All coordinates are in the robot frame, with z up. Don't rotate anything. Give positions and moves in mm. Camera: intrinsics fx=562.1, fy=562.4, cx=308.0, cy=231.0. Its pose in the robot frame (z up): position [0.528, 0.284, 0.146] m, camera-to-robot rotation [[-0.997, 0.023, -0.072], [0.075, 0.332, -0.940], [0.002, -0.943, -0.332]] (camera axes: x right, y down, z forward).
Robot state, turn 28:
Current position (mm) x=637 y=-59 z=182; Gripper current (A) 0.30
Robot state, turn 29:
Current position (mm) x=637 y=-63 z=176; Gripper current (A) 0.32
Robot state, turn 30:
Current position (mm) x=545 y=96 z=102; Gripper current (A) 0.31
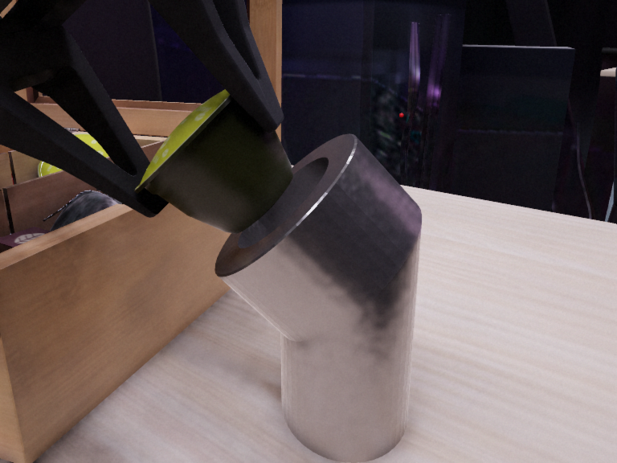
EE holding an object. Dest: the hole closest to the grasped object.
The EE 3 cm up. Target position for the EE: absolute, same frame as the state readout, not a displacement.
x=545 y=96 z=132
